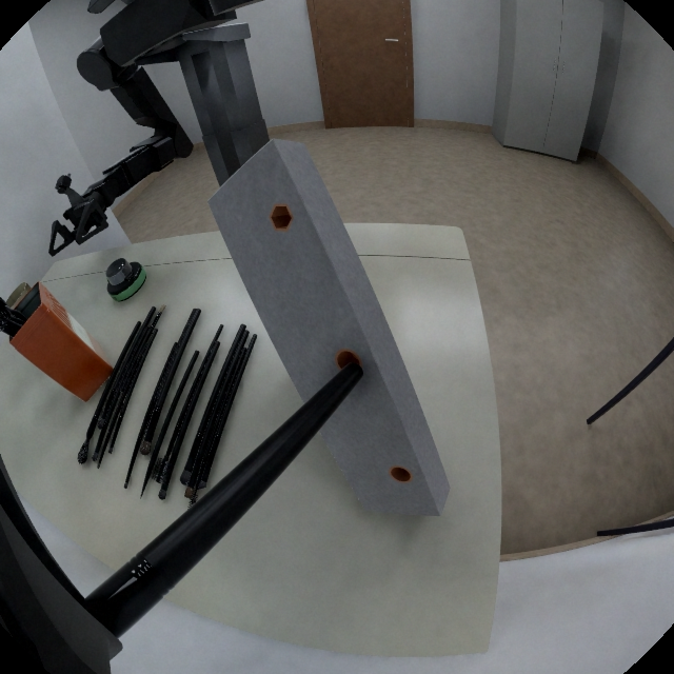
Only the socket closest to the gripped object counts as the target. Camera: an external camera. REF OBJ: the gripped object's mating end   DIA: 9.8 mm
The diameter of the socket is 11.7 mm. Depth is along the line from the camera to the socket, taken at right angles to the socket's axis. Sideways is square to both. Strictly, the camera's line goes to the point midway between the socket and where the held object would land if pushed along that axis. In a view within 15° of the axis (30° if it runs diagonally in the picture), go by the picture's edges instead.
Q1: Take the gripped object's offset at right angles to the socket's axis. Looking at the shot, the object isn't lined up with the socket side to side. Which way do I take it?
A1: Left

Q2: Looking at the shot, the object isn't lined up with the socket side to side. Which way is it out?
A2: Right

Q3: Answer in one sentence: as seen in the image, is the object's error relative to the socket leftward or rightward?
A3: Its error is rightward.
